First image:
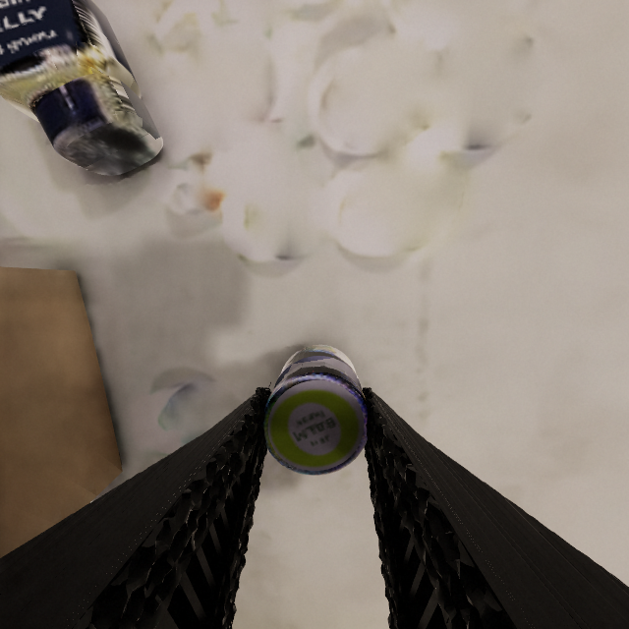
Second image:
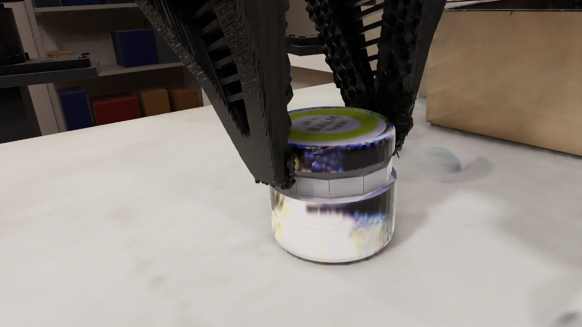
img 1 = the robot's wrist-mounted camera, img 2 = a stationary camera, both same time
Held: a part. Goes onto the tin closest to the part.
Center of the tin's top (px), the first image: (316, 407)
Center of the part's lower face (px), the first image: (315, 416)
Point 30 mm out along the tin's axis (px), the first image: (313, 467)
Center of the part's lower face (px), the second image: (326, 145)
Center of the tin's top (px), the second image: (331, 155)
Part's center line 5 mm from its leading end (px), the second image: (326, 129)
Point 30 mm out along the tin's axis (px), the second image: (328, 52)
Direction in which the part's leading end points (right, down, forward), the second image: [0.05, 0.92, 0.38]
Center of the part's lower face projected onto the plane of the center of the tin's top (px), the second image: (326, 153)
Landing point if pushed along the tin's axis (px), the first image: (315, 412)

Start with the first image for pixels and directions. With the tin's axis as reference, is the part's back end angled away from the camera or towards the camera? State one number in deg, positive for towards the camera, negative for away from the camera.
1

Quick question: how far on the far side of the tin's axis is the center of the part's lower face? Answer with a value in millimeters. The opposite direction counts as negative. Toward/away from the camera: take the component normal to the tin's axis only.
2

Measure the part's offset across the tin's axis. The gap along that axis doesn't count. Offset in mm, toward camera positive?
-2 mm

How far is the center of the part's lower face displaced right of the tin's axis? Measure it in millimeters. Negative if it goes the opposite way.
0

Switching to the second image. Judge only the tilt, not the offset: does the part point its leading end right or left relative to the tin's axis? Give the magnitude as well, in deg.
1° left

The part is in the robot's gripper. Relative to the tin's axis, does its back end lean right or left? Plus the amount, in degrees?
1° right
